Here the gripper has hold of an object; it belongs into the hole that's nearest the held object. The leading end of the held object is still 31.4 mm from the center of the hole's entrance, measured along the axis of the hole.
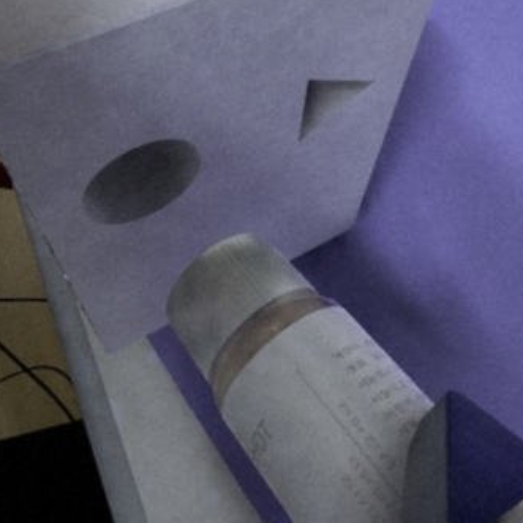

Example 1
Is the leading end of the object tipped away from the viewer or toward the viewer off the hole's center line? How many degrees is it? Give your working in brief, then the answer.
If it were straight, the object would be seen about 70° from end-on
It's seen about 61° from end-on
Its tail end leans 70 - 61 = 9° toward the viewer, so its leading end points away from the viewer
So: away, 9°
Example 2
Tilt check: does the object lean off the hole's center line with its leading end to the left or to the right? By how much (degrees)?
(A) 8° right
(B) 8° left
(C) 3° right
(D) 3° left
B
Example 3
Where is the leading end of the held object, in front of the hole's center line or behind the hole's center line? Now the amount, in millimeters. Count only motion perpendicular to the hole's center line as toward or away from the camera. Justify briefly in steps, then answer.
Leading end at (218, 279), hole at (143, 183)
Gap along the axis ≈ 31.4 mm
Pushed straight in, it lands at (141, 143)
Its miss has a component of 36.3 px toward the viewer
Scale that way ≈ 2.69 px/mm
Offset = 36.3 / 2.69 = 13.5 mm
So: in front, 13.5 mm
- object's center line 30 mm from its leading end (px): (338, 429)
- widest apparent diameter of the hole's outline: 131 px
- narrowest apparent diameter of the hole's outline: 66 px
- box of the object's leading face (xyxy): [163, 230, 268, 326]
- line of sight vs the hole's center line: 59°
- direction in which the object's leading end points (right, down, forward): [-0.58, -0.56, 0.59]
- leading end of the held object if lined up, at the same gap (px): (213, 312)
